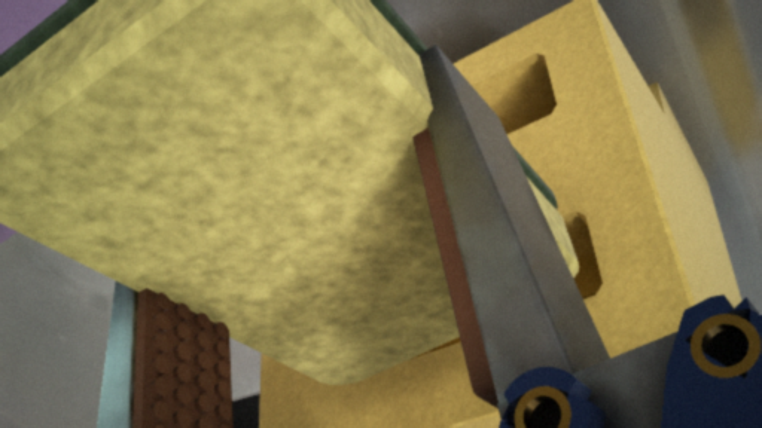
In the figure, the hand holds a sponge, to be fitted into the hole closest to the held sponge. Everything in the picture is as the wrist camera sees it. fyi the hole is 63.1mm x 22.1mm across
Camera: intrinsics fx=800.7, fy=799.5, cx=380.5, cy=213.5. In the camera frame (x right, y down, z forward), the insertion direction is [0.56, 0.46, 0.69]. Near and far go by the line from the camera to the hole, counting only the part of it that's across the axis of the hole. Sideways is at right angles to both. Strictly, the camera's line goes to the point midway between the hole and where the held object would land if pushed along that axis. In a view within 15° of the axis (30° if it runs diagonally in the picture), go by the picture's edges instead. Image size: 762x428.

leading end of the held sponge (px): (446, 301)
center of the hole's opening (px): (468, 295)
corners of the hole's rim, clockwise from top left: (358, 297), (583, 207), (604, 291), (362, 376)
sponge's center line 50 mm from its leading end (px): (299, 191)
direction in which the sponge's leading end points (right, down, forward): [0.56, 0.45, 0.70]
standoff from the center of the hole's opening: 16 mm
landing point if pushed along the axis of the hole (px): (482, 328)
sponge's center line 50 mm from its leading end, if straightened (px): (298, 189)
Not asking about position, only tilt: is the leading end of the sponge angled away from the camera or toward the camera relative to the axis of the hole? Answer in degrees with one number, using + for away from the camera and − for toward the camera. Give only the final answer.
1
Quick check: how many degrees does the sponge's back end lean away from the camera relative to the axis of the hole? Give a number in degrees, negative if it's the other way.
-1
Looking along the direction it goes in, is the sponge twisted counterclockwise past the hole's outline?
Yes.
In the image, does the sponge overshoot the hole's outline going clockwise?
No.
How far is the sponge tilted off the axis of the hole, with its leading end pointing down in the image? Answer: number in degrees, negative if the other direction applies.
0
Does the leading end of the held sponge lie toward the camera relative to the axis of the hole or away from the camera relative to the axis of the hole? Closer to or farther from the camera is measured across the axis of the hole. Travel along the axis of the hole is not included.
toward
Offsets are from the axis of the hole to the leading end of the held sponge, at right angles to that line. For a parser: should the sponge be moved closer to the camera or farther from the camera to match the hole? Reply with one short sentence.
It should be moved farther from the camera.
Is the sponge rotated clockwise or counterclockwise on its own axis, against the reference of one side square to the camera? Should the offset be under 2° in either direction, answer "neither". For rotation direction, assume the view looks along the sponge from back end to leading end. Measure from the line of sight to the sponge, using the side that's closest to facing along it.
clockwise
